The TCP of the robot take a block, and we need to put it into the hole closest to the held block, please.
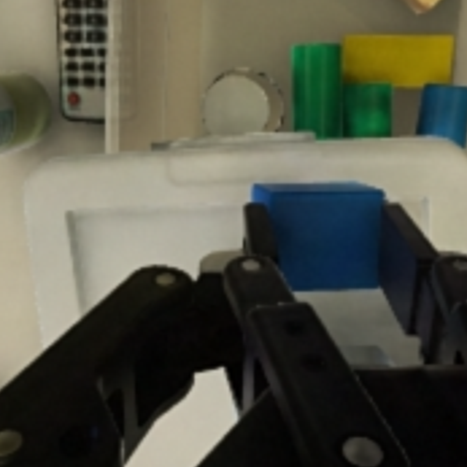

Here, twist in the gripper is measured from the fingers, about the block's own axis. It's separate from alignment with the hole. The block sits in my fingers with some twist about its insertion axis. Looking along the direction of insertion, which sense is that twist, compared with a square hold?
Counterclockwise
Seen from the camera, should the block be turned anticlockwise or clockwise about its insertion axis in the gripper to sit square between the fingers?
Clockwise
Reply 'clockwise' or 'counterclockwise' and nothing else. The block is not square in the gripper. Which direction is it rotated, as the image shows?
counterclockwise
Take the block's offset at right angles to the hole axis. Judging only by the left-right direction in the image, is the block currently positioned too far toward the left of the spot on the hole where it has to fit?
Yes
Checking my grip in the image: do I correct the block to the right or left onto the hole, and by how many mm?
Right, 7 mm
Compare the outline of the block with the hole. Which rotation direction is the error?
Counterclockwise
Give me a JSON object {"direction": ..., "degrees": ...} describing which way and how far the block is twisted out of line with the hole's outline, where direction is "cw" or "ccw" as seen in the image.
{"direction": "ccw", "degrees": 6}
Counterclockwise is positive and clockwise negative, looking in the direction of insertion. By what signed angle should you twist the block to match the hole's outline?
-6°
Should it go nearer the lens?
Yes
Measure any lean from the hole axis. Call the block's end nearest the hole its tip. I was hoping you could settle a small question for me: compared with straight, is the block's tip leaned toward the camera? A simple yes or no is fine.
Yes
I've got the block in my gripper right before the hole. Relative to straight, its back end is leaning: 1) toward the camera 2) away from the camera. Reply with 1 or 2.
2
